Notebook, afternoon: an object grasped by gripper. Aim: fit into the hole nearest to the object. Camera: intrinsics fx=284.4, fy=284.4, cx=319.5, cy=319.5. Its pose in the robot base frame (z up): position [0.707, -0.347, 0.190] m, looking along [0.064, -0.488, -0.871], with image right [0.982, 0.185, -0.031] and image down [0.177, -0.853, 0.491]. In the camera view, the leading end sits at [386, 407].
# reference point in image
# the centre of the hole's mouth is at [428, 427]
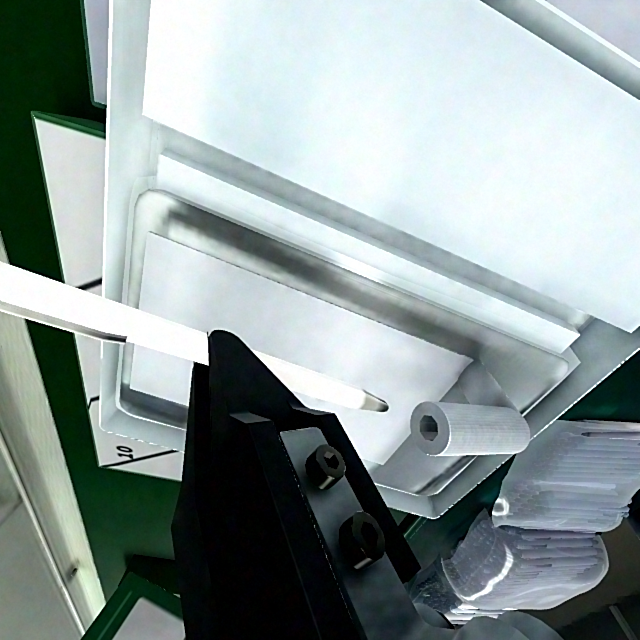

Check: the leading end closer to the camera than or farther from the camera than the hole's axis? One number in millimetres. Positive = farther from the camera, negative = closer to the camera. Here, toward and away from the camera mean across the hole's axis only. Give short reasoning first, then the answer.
Leading end at [386, 407], hole at [428, 427]
Gap along the axis ≈ 20.0 mm
Pushed straight in, it lands at [426, 410]
Its miss has a component of 0.8 px farther from the camera
Scale that way ≈ 1.99 px/mm
Offset = 0.8 / 1.99 = 0.4 mm
Answer: 0.4

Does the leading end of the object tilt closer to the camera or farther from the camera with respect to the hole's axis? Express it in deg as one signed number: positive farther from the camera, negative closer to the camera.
6

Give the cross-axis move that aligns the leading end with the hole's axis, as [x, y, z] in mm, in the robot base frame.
[0.8, -4.0, 5.0]

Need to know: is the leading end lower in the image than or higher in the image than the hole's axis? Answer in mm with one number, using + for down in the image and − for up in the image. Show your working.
Leading end at [386, 407], hole at [428, 427]
Gap along the axis ≈ 20.0 mm
Pushed straight in, it lands at [426, 410]
Its miss has a component of 17.6 px up in the image
Scale that way ≈ 2.72 px/mm
Offset = 17.6 / 2.72 = 6.5 mm
Answer: -6.5

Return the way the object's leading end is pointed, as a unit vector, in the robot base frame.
[0.89, -0.38, -0.23]

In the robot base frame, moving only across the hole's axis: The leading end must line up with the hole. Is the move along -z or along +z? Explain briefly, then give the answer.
Move down in the image ≈ 6.5 mm, along [0.11, -0.66, 0.74]
Move farther from the camera ≈ -0.4 mm, along [-0.34, -0.72, -0.60]
z: 6.5 × 0.74 + -0.4 × -0.6 = 5.0 mm
Answer: +z
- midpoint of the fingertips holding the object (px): [211, 343]
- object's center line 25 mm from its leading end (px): [331, 389]
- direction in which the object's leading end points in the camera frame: [0.81, 0.37, 0.45]
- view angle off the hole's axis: 43°
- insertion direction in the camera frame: [0.89, 0.18, 0.42]
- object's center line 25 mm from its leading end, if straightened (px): [325, 404]
